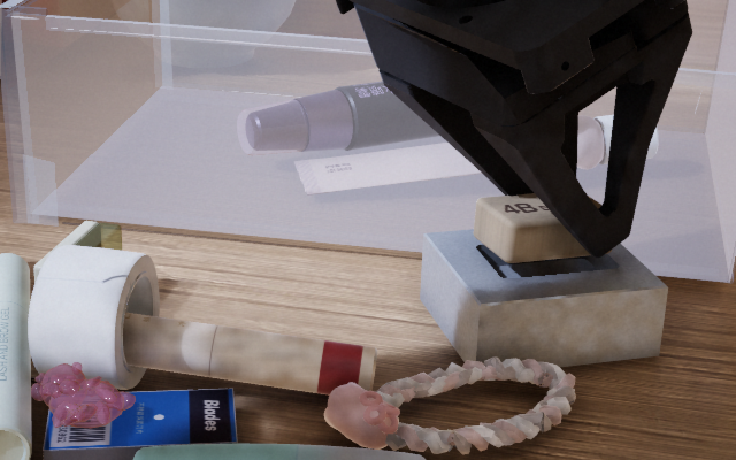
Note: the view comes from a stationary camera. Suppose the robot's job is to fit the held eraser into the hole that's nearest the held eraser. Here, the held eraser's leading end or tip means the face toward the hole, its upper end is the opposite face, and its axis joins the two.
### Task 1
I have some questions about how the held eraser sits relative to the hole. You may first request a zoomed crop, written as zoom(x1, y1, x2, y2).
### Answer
zoom(430, 140, 680, 390)
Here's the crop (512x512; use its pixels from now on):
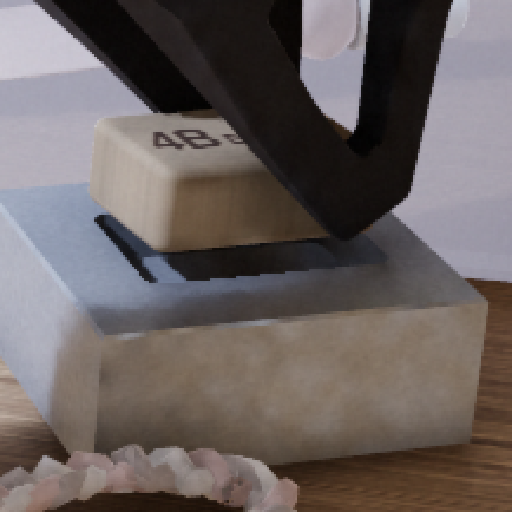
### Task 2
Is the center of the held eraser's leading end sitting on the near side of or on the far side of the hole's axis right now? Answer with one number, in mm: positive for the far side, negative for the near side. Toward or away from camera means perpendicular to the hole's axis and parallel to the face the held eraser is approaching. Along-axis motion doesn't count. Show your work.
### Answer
Leading end at (229, 216), hole at (239, 238)
Gap along the axis ≈ 2.7 mm
Pushed straight in, it lands at (227, 231)
Its miss has a component of 5.5 px to the far side
Scale that way ≈ 2.63 px/mm
Offset = 5.5 / 2.63 = 2.1 mm
Answer: 2.1
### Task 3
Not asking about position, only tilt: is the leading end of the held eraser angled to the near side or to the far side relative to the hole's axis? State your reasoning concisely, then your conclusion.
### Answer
If it were straight, the held eraser would be seen about 66° from end-on
It's seen about 69° from end-on
Its upper end leans 69 - 66 = 3° to the far side, so its leading end points to the near side
Answer: Near side
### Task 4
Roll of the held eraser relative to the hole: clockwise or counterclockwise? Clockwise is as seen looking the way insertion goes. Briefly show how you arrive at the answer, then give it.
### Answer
Across its leading end, its midline runs from (118, 226) to (336, 205)
Matched to the hole, that would run from (112, 221) to (342, 210)
So it's rolled about 6° counterclockwise
Answer: Counterclockwise
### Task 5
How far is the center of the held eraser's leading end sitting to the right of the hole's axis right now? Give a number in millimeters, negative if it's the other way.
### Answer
-1.9
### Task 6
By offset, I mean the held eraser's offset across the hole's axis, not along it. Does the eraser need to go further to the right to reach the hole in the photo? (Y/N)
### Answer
Y
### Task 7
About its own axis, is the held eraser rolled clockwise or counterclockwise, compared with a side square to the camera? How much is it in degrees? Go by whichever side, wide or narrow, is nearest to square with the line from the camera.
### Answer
Counterclockwise, 32 degrees
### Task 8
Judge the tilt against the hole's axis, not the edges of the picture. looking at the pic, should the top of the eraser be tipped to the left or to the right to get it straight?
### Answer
left
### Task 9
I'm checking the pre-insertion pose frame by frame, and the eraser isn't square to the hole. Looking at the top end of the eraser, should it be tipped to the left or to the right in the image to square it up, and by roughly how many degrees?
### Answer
To the left, about 2°
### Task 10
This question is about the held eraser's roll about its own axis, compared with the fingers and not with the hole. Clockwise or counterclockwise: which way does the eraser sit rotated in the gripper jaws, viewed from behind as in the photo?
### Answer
Clockwise
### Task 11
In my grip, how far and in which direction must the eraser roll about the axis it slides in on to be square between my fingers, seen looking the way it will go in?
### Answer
10° counterclockwise
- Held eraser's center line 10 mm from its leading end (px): (236, 155)
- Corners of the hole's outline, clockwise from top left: (89, 215), (323, 194), (394, 262), (149, 285)
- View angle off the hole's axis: 66 degrees
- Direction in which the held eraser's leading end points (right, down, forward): [-0.07, 0.93, 0.36]
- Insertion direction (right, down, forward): [-0.03, 0.92, 0.40]
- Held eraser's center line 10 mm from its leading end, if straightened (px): (234, 156)
